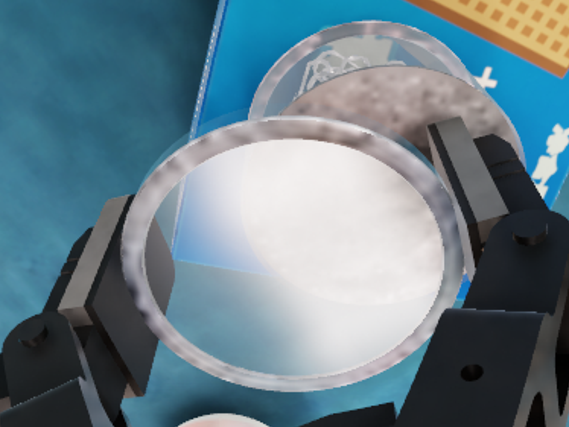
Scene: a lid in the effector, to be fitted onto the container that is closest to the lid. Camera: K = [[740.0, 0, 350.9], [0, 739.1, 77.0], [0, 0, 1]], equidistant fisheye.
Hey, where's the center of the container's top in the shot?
(386,197)

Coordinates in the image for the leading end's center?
(293,253)

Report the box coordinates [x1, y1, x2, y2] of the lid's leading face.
[128, 103, 457, 369]

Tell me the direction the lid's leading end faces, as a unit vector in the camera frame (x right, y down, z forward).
[-0.07, -0.38, 0.92]

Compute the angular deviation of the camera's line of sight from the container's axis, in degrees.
34°

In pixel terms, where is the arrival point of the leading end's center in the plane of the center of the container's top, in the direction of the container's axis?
(288,207)

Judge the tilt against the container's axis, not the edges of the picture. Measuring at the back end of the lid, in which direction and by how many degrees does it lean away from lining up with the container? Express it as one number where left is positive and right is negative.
+3°

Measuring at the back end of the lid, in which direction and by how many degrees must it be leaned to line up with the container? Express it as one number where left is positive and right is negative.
-3°

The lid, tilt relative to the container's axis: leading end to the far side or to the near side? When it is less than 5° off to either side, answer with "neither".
neither
